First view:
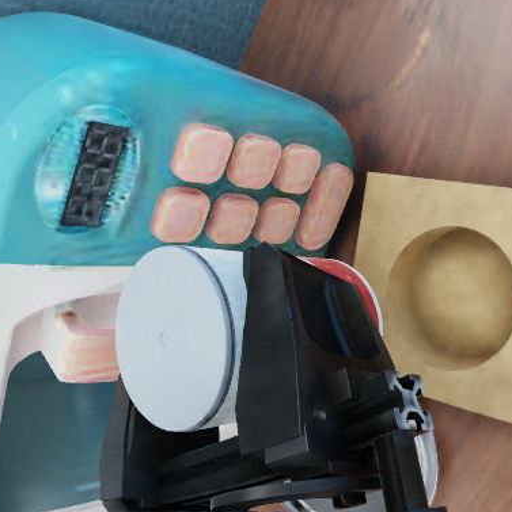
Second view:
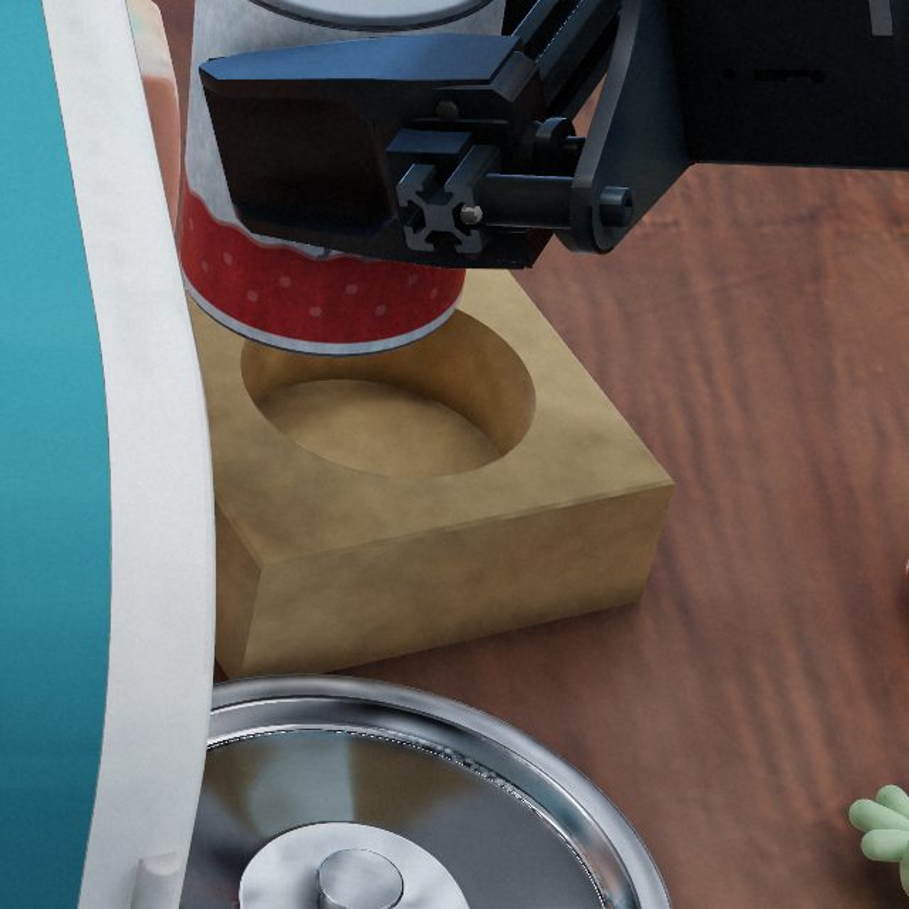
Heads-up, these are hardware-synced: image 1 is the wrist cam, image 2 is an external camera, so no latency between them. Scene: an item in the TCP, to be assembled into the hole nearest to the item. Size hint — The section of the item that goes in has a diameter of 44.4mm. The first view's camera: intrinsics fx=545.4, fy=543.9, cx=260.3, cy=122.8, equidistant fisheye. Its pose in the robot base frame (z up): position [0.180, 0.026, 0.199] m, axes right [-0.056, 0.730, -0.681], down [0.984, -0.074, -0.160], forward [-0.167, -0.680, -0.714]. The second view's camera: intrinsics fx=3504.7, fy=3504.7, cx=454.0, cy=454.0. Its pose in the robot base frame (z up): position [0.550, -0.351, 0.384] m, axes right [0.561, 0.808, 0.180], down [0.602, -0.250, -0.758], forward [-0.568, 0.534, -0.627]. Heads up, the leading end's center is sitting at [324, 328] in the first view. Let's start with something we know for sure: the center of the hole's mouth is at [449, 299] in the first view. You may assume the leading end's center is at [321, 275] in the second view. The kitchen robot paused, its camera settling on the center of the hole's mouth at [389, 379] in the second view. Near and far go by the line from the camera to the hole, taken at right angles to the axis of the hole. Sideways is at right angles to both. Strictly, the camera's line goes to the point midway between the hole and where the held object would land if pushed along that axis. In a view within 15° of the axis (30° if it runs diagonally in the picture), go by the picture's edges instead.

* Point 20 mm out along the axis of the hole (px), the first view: [423, 306]
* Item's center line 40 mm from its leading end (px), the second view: [344, 53]
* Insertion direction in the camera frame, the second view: [-0.18, 0.76, 0.63]
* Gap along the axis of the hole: 35 mm
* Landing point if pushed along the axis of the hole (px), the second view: [286, 448]
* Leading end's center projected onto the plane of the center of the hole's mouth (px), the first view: [382, 315]
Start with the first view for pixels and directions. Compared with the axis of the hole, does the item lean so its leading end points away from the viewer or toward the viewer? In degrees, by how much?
Toward, 1°
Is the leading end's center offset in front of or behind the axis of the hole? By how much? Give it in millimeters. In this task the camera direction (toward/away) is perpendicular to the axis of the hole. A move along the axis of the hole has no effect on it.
Behind, 27 mm
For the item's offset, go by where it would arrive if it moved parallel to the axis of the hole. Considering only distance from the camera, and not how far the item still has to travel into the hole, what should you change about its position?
Move it closer to the camera
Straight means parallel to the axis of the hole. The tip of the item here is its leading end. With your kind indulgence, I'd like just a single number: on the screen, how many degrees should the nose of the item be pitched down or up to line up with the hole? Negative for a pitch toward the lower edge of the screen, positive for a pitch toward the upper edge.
+4°
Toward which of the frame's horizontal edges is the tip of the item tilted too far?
Toward the bottom edge
